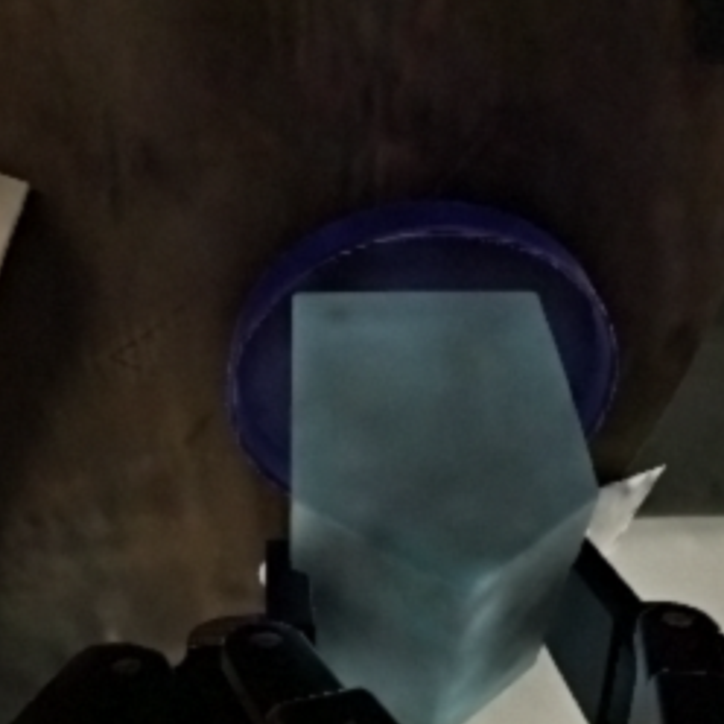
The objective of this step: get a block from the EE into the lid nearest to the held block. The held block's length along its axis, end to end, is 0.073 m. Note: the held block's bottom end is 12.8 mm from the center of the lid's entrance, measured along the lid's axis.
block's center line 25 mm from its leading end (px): (421, 470)

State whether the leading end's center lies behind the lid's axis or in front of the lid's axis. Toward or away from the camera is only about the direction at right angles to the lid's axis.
in front
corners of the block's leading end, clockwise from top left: (291, 289), (537, 289), (497, 464), (291, 468)
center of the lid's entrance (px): (426, 400)
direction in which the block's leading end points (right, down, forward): [-0.03, -0.76, 0.65]
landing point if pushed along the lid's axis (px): (398, 346)

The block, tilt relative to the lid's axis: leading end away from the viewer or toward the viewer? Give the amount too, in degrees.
0.2° toward

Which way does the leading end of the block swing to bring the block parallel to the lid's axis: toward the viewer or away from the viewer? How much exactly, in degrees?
0.2° away
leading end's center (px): (406, 384)
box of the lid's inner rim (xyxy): [235, 236, 612, 523]
